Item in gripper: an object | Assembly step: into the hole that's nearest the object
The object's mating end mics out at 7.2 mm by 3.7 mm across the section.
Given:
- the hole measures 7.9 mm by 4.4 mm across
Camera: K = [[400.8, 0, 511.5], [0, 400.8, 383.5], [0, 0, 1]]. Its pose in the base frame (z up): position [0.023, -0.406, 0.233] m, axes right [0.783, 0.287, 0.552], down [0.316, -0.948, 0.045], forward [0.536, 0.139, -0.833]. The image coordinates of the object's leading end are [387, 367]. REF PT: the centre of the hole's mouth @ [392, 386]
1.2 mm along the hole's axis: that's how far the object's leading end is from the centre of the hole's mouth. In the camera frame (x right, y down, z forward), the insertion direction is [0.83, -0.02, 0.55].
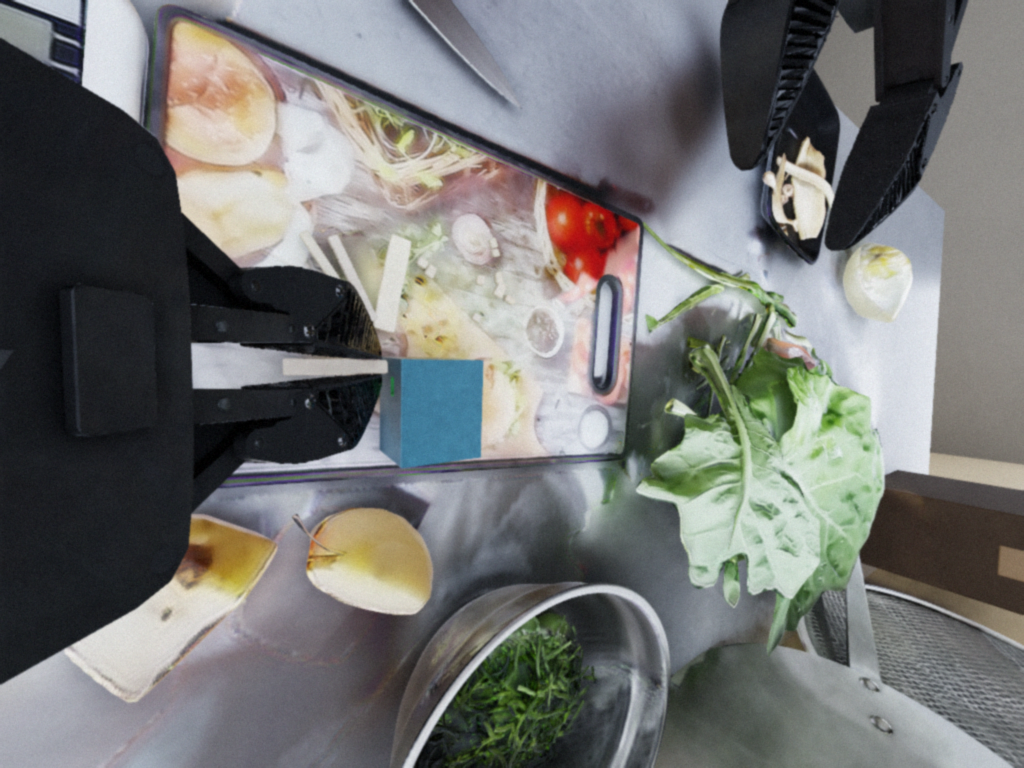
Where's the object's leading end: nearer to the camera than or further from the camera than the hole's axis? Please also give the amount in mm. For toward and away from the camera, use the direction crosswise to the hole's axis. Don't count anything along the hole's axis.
4.3 mm further
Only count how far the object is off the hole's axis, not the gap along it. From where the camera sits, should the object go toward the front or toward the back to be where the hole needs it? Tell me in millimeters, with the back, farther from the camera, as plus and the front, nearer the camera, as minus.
-4.3 mm
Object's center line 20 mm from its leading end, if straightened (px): [345, 366]
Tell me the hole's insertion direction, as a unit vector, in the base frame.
[0.94, 0.33, 0.00]
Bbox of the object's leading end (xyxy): [386, 360, 388, 373]
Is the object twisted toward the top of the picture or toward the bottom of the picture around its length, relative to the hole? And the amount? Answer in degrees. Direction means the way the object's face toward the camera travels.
Hard to tell from this view: probably between 39° up and 6° up. A closer look or another angle would help.
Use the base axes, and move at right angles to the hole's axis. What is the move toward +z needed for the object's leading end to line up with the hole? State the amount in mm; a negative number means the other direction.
4.7
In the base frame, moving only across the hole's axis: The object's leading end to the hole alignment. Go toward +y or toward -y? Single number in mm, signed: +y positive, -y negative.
-9.2
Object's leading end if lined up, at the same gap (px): [389, 386]
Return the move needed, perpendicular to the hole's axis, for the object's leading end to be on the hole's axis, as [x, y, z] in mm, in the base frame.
[3.2, -9.2, 4.7]
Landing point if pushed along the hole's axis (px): [389, 367]
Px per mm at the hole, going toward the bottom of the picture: 2.0
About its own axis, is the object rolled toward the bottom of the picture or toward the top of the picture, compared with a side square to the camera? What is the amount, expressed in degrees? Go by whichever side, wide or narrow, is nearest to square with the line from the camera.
Unclear from this view: somewhere between 30° up and 3° down. A closer look or another angle would help.
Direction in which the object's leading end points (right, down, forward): [0.87, -0.02, 0.50]
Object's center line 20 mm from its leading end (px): [344, 366]
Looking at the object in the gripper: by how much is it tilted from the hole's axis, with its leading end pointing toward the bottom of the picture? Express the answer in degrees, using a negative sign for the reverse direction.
0
